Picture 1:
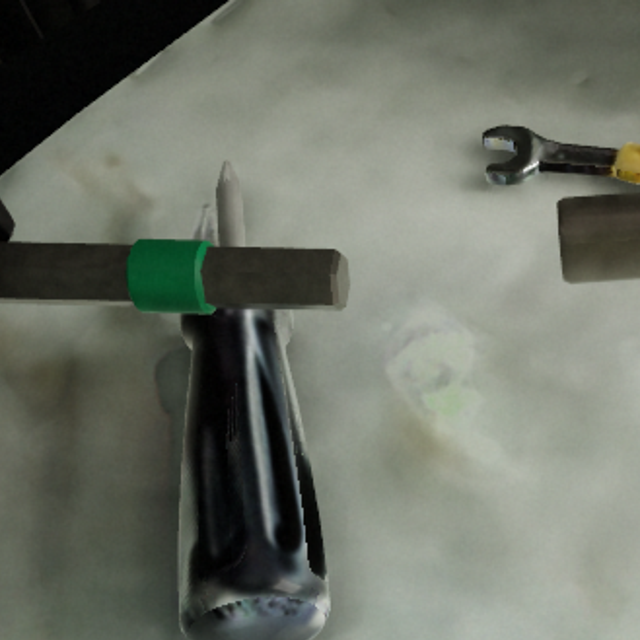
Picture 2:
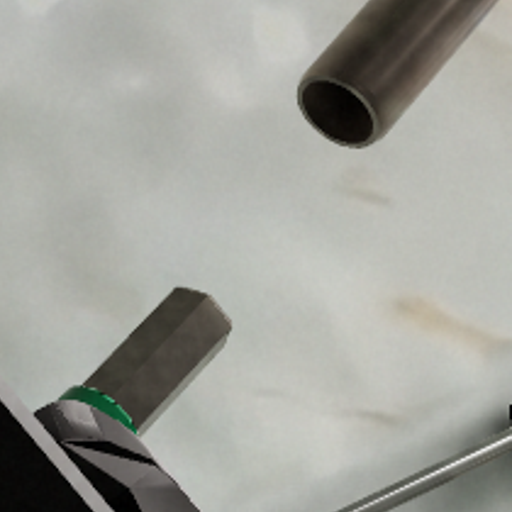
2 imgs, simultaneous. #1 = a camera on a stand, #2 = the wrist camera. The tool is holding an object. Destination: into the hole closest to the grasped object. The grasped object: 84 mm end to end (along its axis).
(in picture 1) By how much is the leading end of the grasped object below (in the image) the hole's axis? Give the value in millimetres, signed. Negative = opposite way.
3
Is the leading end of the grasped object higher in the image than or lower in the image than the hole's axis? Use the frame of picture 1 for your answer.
lower
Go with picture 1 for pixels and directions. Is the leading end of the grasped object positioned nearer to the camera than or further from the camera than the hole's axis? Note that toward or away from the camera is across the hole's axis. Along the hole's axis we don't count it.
nearer
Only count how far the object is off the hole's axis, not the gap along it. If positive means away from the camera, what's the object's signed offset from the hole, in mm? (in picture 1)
-2 mm
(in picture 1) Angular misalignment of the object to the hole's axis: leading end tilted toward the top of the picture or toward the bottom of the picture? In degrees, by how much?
down, 5.5 deg
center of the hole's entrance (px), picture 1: (560, 241)
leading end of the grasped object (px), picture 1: (343, 280)
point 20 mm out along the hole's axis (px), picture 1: (422, 252)
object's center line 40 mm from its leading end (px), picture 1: (57, 274)
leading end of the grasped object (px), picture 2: (204, 312)
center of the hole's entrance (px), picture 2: (337, 112)
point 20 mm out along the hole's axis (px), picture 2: (240, 223)
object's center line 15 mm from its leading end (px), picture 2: (124, 397)
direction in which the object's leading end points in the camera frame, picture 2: [0.67, -0.64, 0.36]
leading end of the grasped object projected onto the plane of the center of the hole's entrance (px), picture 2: (355, 136)
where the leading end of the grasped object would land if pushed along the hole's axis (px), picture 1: (561, 264)
